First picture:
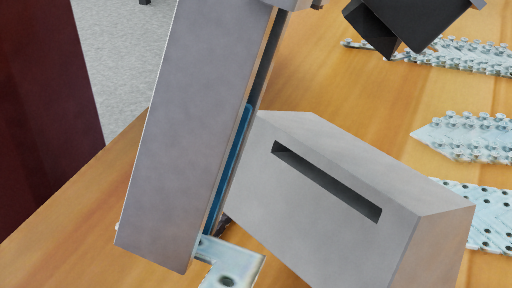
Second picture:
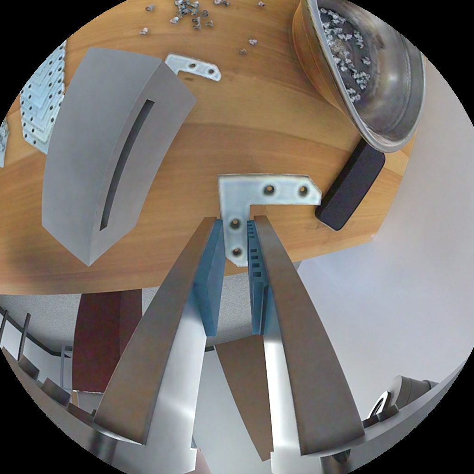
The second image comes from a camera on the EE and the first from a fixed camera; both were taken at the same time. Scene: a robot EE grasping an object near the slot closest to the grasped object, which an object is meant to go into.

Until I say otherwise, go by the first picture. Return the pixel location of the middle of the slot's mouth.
[321, 178]

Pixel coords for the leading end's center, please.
[266, 258]

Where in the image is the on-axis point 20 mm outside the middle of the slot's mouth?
[283, 182]

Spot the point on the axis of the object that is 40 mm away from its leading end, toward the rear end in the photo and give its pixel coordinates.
[145, 270]

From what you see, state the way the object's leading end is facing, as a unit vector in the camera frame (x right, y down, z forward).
[0.83, 0.04, 0.56]

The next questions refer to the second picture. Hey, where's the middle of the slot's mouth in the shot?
[118, 170]

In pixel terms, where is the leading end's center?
[217, 174]

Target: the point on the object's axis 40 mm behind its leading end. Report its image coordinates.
[281, 234]

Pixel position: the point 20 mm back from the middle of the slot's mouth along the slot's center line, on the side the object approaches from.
[162, 196]

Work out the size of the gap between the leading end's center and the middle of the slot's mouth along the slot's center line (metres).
0.031 m

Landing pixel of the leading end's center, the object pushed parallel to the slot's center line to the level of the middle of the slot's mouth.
[156, 140]

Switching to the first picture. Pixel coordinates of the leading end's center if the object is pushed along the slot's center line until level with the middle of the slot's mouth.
[328, 243]

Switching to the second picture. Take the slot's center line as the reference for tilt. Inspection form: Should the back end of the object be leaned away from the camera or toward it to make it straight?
The back end should be leaned 4.2° toward the camera.

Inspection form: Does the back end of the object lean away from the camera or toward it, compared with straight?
The back end leans 4.2° away from the camera.

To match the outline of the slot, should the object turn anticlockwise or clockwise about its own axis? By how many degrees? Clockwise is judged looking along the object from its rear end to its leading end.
Clockwise, 1.3°

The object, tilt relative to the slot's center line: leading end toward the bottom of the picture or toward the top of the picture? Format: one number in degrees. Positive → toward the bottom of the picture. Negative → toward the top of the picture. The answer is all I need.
-9.7

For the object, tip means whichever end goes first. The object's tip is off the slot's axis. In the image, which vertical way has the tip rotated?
Up

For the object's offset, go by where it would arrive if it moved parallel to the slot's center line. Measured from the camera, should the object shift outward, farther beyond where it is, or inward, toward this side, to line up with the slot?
Inward

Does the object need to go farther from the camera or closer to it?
Closer to the camera, by 16 mm.

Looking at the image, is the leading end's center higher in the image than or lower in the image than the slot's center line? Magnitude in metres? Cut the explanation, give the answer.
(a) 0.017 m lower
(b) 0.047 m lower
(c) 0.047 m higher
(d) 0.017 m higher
d

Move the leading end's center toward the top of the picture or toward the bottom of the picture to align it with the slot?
Down
